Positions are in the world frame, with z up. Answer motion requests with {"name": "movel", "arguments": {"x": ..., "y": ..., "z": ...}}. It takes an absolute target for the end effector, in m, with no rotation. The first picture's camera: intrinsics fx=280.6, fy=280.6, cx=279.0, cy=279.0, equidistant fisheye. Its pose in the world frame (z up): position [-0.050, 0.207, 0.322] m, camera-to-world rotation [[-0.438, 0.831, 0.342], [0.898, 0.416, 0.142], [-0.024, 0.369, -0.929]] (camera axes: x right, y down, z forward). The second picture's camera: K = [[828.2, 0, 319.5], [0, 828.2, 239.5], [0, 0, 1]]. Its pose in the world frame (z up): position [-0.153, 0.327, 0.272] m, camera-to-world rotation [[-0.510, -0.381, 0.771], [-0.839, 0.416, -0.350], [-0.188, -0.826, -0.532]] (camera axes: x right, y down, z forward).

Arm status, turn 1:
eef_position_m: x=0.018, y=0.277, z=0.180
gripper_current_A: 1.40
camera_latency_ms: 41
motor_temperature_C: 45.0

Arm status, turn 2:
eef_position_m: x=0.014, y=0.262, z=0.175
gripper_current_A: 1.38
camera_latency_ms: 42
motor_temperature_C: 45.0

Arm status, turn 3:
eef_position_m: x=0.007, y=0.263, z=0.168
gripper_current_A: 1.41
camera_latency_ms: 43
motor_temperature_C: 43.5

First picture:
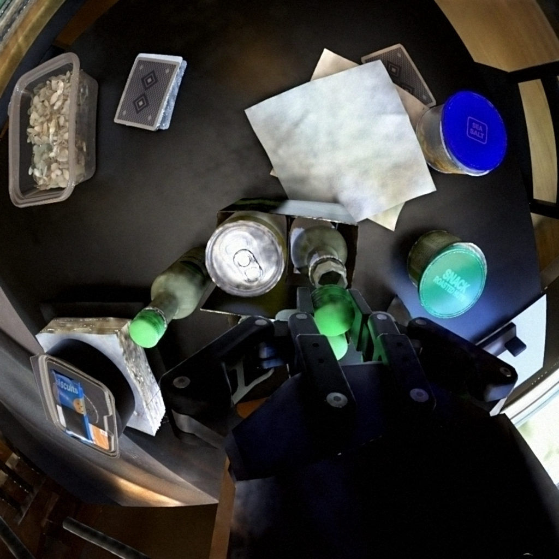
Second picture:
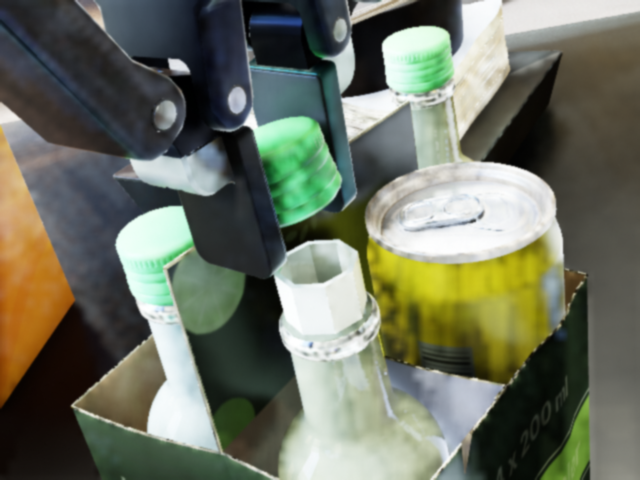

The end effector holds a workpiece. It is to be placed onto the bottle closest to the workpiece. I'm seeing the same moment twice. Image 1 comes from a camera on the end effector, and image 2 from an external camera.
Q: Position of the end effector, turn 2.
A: x=0.014, y=0.262, z=0.175
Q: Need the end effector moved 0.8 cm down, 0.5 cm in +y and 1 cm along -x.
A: {"name": "movel", "arguments": {"x": -0.003, "y": 0.268, "z": 0.160}}
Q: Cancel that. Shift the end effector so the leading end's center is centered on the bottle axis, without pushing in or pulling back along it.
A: {"name": "movel", "arguments": {"x": 0.001, "y": 0.263, "z": 0.168}}
